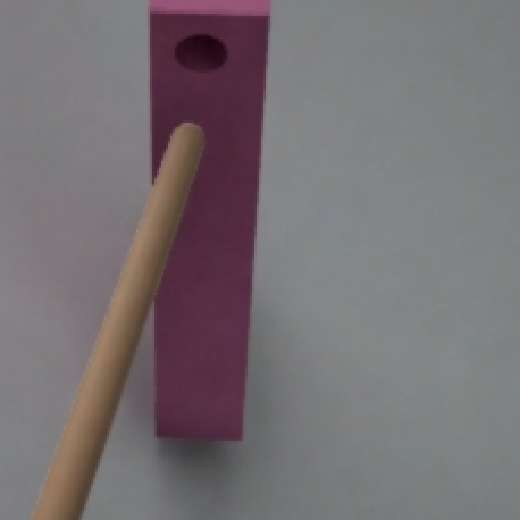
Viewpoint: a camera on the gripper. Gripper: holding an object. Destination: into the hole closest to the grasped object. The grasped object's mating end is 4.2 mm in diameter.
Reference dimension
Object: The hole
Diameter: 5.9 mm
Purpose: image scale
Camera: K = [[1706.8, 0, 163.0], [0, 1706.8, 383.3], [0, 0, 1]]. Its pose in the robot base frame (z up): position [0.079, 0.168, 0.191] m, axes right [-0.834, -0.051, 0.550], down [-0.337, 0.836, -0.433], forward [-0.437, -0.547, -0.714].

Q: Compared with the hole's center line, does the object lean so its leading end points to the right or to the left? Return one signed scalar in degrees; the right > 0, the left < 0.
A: 13

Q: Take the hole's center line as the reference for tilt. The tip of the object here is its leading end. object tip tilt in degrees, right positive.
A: 13

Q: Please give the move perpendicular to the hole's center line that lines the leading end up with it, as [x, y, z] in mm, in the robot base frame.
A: [2.2, 0.0, 4.5]

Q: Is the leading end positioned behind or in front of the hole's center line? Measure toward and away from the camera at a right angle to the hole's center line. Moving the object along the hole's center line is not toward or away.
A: behind

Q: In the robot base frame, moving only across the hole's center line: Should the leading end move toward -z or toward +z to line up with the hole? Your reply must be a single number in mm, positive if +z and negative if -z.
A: 4.5

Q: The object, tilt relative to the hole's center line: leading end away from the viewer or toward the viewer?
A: toward

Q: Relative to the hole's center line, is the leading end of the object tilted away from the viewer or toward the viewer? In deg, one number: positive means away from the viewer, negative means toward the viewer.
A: -4

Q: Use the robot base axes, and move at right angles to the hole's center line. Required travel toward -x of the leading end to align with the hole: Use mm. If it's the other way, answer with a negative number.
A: -2.2

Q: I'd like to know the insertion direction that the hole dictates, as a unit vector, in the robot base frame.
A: [0.00, -1.00, 0.00]

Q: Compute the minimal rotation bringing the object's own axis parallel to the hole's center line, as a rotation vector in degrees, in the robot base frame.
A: [10, 0, 9]

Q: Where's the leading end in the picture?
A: (192, 127)

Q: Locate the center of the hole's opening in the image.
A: (201, 53)

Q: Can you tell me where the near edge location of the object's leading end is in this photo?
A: (193, 117)

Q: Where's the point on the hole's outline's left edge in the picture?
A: (174, 52)

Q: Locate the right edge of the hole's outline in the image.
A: (227, 54)

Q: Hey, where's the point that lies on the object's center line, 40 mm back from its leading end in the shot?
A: (87, 429)

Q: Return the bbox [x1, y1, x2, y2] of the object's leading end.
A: [176, 116, 208, 138]

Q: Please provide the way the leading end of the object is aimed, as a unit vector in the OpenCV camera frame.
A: [0.27, -0.84, 0.48]

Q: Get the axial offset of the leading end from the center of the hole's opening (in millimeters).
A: 6.7 mm

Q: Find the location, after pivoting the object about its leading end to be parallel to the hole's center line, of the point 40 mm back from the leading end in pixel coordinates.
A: (175, 429)
